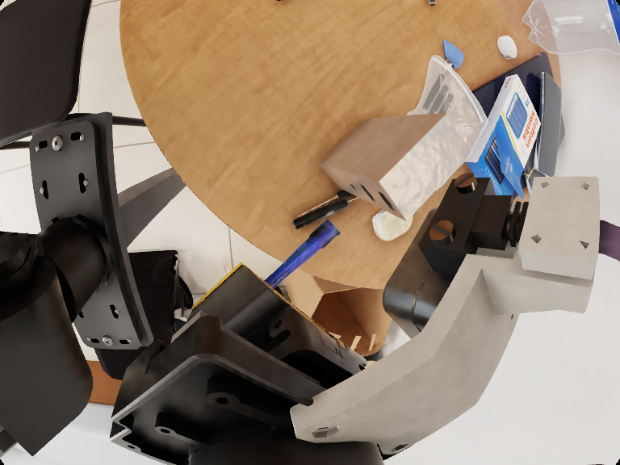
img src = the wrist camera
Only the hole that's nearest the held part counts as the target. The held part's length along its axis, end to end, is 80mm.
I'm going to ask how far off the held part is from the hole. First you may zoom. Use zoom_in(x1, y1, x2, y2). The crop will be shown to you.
zoom_in(250, 180, 380, 310)
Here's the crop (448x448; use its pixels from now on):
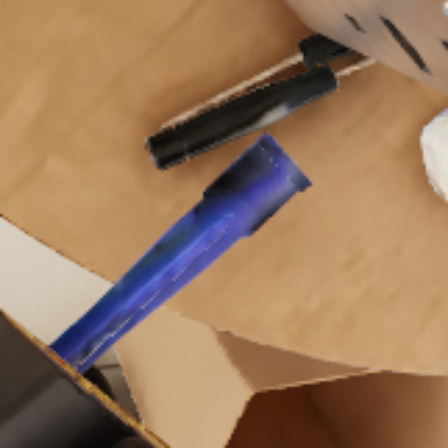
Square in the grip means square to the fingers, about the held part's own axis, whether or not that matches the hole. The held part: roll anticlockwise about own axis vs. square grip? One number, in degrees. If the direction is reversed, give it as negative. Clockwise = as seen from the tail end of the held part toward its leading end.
0
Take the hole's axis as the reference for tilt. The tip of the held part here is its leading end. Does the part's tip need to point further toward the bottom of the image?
No
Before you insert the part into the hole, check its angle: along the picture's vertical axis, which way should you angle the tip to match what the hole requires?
Up
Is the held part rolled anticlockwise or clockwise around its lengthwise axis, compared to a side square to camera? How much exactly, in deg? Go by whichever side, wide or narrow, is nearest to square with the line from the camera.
Clockwise, 28°
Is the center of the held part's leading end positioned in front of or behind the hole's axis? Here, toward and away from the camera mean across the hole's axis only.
In front
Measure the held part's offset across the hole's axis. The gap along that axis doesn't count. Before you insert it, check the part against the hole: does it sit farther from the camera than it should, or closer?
Closer
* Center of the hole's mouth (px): (406,45)
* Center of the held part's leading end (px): (290,157)
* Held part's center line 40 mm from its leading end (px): (104,326)
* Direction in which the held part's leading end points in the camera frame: [0.74, -0.68, -0.03]
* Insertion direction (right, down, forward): [0.71, -0.70, -0.04]
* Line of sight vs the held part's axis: 87°
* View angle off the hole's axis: 78°
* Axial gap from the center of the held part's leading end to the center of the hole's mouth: 27.5 mm
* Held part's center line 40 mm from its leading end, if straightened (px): (110,332)
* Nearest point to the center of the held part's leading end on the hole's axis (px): (290,160)
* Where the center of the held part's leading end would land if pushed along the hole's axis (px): (411,37)
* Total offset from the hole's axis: 7.2 mm
